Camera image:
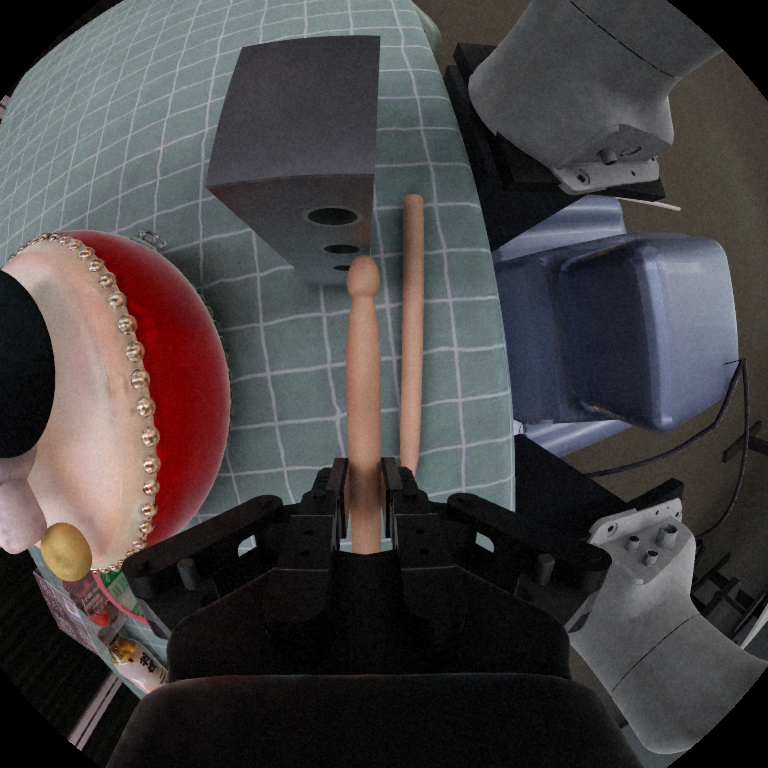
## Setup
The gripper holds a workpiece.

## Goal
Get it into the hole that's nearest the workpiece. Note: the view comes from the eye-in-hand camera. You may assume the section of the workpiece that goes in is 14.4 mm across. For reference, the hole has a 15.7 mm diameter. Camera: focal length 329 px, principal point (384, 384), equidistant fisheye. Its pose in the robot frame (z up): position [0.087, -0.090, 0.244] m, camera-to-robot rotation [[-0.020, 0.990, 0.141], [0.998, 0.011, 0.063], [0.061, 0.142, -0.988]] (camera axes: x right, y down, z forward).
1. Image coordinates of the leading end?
(363, 255)

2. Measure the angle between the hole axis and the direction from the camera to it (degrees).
75°

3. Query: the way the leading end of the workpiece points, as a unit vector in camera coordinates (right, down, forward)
[0.00, -0.99, -0.15]

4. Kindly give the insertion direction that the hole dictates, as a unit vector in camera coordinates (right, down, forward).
[0.02, -0.99, -0.14]

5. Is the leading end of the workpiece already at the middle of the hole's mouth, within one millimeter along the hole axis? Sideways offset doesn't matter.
no

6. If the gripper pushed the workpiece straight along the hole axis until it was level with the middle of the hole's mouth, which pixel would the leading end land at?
(363, 249)

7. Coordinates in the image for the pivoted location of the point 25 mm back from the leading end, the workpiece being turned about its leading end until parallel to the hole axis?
(362, 312)

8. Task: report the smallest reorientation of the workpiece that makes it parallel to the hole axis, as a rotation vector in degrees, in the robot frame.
[0, -1, -1]

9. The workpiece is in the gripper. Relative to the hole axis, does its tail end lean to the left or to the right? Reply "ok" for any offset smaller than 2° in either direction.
ok
